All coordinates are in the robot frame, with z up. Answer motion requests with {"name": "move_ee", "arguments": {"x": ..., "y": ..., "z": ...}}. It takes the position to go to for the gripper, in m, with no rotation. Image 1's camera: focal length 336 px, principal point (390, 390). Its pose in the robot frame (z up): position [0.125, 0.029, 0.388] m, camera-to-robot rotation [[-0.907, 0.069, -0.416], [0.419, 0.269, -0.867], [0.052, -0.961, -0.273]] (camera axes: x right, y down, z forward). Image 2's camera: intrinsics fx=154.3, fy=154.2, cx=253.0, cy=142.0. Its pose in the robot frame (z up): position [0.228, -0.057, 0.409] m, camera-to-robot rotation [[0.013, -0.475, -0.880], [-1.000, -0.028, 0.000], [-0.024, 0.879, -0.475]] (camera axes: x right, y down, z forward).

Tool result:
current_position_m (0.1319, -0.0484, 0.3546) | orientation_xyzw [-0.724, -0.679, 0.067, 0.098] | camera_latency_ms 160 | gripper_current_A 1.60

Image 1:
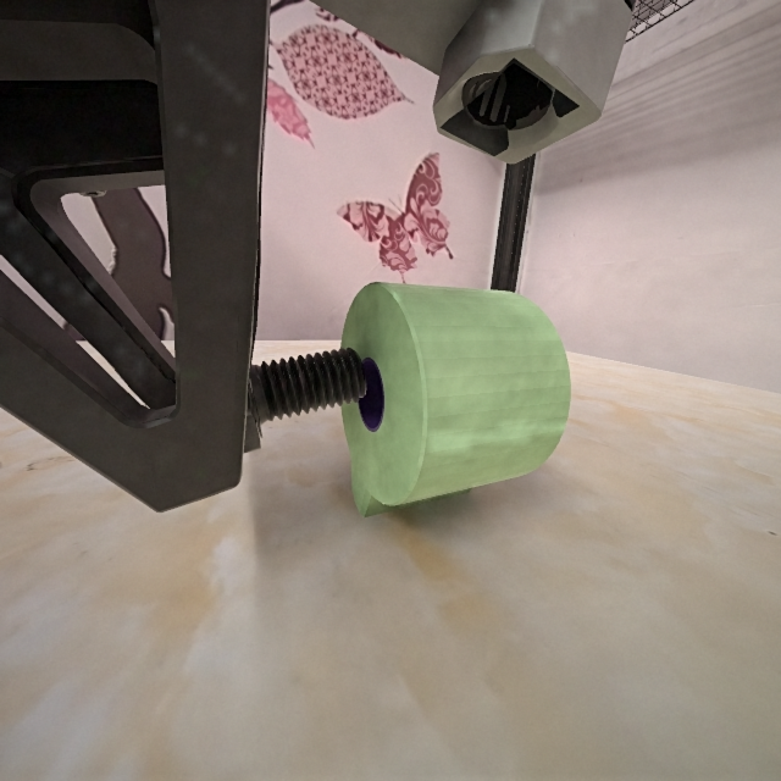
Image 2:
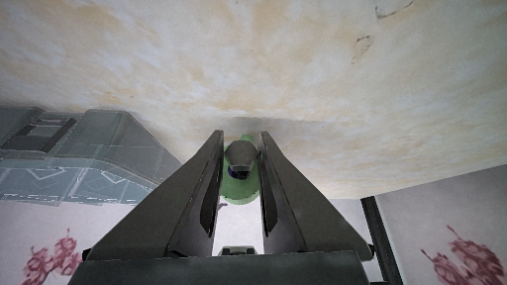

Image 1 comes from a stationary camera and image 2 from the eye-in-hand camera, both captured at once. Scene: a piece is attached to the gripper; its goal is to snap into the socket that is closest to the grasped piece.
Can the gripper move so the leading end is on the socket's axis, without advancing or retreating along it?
{"name": "move_ee", "arguments": {"x": 0.1319, "y": -0.0439, "z": 0.3501}}

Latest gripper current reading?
1.60 A
